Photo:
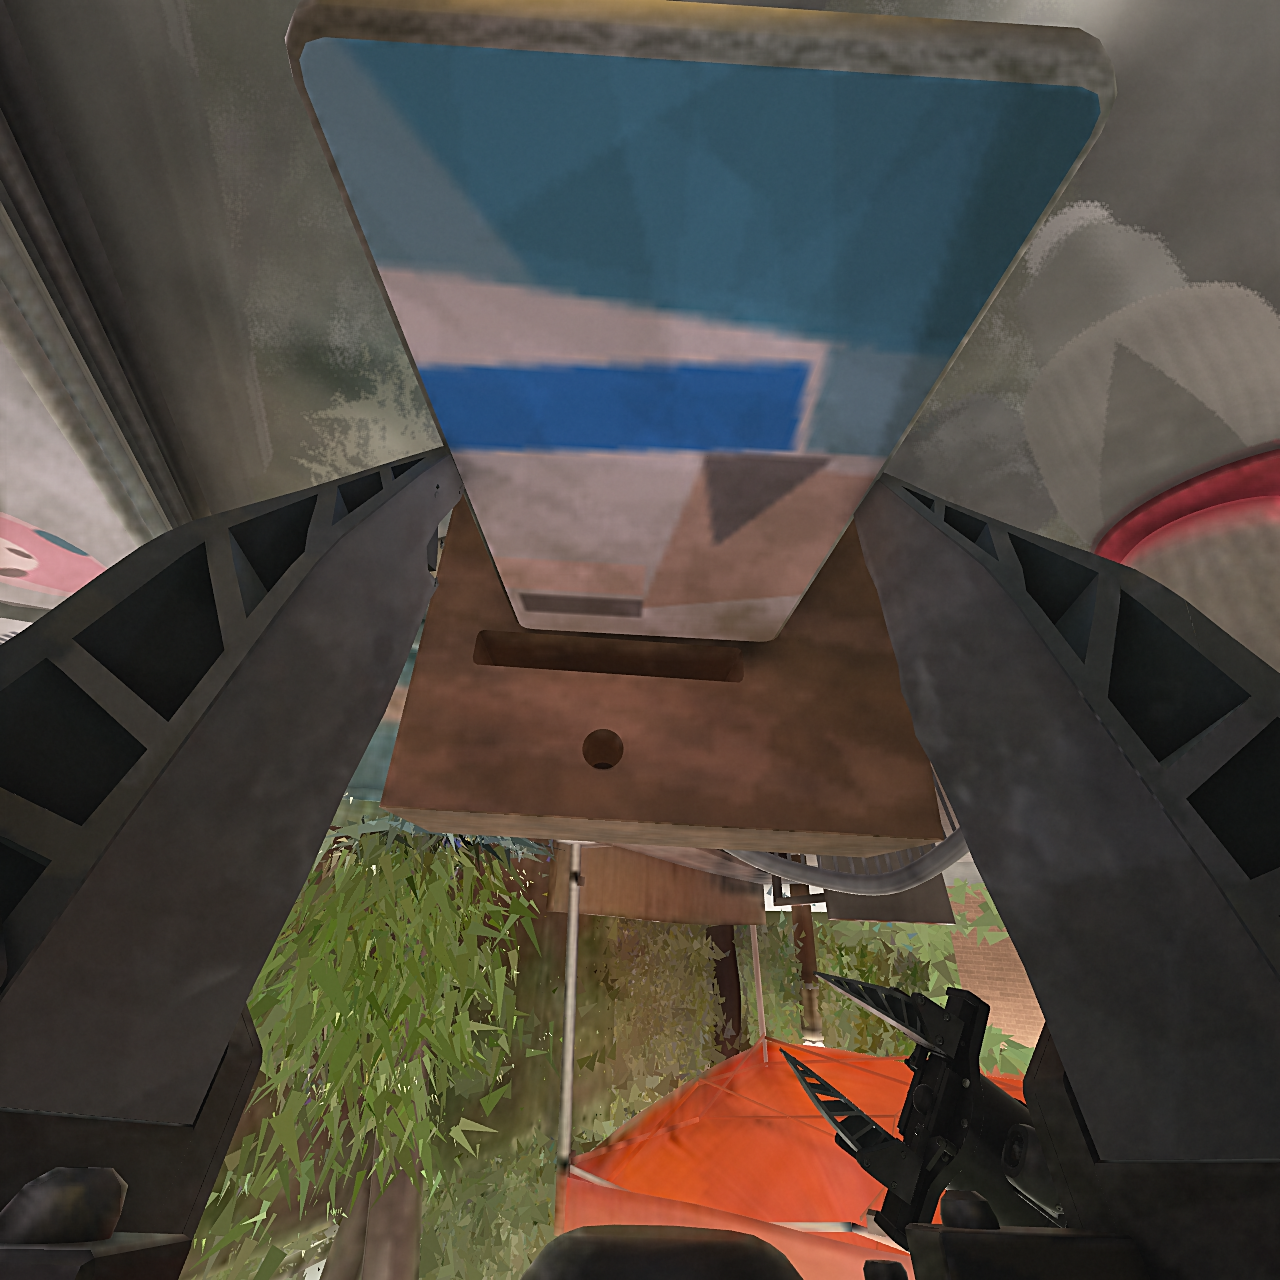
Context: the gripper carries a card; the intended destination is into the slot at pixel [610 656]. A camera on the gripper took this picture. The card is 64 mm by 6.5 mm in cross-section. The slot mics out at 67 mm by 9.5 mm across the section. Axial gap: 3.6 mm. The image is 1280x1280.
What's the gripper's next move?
Tilt the card's rear end 3° away from the viewer, pivoting on its leading end. Move the card 8.3 mm to the left and 7.7 mm toward the viewer. Then guide it straight in.
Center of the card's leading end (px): (646, 625)
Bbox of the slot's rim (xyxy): [471, 629, 744, 682]
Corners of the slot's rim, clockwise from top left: (478, 629), (742, 648), (744, 682), (471, 664)
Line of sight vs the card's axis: 25°
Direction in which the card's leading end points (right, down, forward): [-0.03, 0.39, 0.92]
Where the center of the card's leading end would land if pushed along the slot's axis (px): (645, 632)
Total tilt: 4°
